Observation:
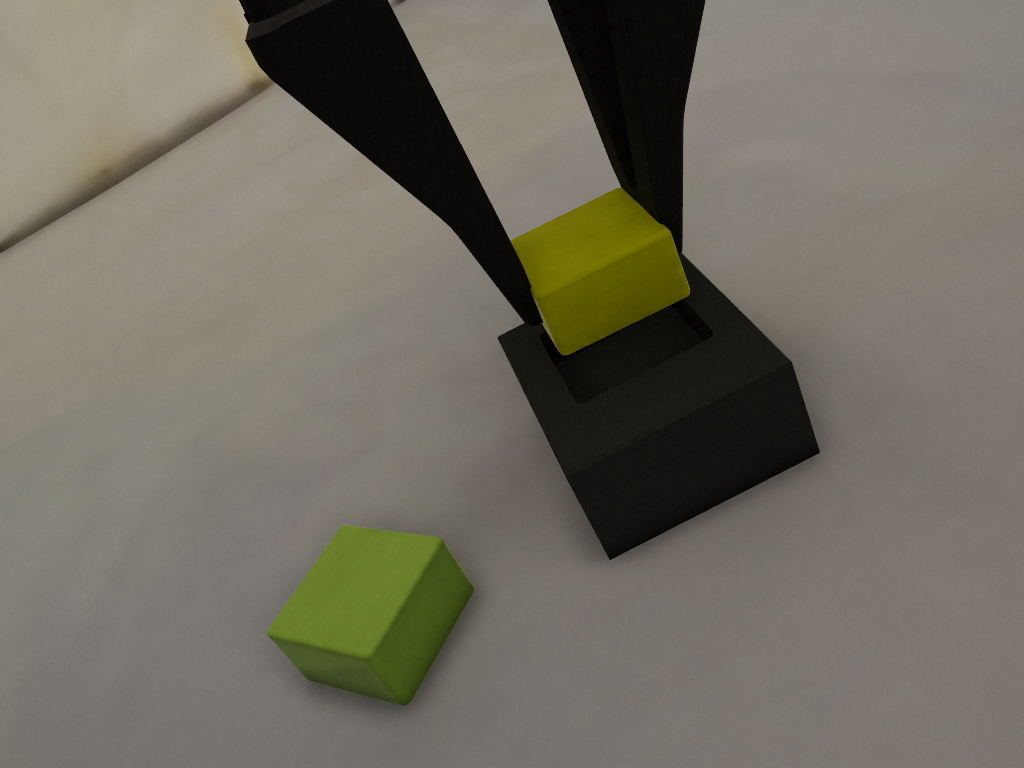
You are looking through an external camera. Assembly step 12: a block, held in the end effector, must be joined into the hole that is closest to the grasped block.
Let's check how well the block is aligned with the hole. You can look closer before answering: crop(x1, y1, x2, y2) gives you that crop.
crop(450, 220, 760, 530)
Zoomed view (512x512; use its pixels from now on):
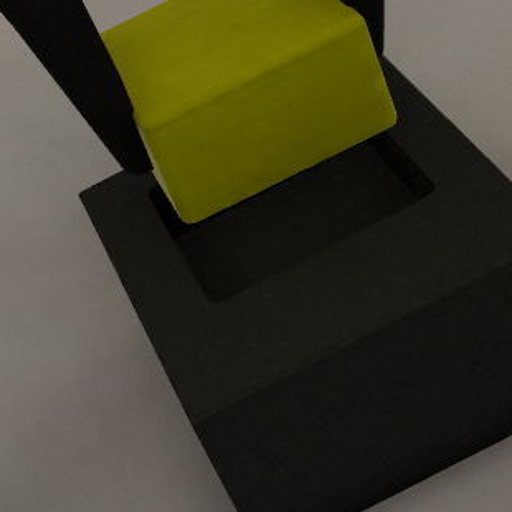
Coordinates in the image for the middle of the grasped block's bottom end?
(257, 129)
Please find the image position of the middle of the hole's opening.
(282, 190)
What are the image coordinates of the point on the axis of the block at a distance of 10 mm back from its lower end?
(230, 62)
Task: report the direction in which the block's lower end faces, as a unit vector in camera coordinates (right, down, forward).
[0.37, 0.76, 0.53]
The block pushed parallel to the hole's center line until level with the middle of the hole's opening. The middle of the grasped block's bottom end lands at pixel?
(279, 181)
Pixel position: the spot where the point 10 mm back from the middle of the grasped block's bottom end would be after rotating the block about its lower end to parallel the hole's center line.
(228, 64)
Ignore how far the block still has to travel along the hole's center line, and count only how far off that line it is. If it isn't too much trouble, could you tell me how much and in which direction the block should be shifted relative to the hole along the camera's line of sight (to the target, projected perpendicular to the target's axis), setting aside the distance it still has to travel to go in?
2 mm toward the camera
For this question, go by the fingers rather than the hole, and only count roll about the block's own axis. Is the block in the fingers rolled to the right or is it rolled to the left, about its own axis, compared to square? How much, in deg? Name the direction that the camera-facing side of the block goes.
0.4° right
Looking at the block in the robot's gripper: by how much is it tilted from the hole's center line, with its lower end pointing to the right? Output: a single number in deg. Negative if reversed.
-1.4
